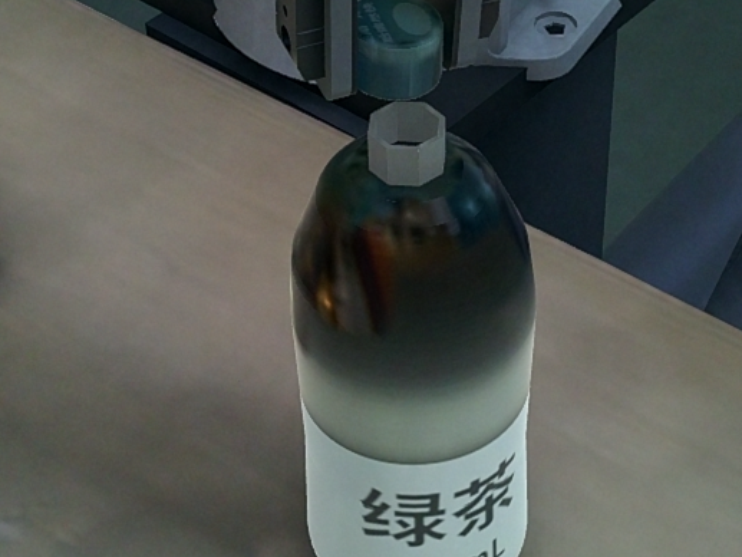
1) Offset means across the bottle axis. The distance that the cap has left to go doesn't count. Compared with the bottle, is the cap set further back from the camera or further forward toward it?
Further forward
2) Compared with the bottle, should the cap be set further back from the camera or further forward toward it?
Further back
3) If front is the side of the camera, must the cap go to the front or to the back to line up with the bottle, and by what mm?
To the back, 1 mm.
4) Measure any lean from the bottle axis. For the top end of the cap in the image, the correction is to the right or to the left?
left
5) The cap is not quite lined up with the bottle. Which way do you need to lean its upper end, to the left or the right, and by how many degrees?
To the left, 3°
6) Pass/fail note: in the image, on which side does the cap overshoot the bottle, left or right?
Left
